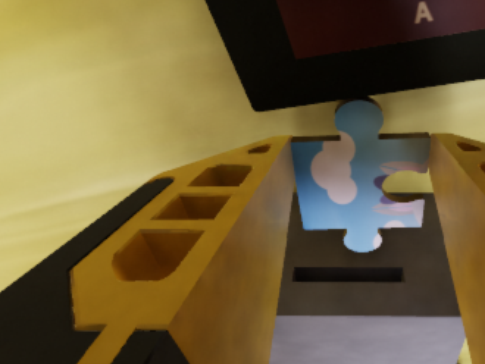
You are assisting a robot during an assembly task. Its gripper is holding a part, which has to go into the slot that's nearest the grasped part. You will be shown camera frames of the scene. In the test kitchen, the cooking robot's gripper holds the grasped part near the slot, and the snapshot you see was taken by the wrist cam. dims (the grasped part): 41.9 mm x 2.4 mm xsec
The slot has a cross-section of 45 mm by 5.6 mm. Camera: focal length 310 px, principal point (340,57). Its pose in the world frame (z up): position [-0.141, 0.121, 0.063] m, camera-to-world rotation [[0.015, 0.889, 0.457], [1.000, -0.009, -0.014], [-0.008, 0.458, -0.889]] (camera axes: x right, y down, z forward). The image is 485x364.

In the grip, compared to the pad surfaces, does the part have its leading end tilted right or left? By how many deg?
1° right
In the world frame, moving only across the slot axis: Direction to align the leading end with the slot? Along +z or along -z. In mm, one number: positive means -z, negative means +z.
-0.4
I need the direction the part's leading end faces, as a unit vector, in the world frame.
[1.00, 0.04, -0.01]
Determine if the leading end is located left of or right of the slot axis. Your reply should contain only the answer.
right
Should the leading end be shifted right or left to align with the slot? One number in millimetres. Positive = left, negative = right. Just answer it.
5.6
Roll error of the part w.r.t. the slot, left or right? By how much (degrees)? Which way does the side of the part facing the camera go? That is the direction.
0°
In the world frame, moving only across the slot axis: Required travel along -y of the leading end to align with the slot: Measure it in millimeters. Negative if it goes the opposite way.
5.6
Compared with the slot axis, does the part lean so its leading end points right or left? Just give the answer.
right
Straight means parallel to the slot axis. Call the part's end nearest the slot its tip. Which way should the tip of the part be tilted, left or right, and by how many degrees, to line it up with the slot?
Left, 2 degrees
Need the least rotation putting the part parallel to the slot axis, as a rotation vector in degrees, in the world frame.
[0, 0, -2]
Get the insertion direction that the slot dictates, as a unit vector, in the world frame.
[1.00, 0.00, 0.00]
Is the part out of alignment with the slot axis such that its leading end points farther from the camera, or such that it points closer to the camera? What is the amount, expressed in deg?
1° farther
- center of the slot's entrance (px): (348,274)
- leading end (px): (362,248)
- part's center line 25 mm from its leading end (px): (361,205)
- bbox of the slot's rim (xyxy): [291, 267, 405, 282]
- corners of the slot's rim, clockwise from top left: (293,267), (403,267), (405,282), (291,281)
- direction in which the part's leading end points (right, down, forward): [0.05, 0.88, 0.46]
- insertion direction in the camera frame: [0.01, 0.89, 0.46]
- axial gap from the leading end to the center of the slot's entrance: 16.5 mm
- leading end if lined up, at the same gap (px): (348,250)
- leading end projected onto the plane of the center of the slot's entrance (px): (362,273)
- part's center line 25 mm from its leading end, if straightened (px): (364,204)
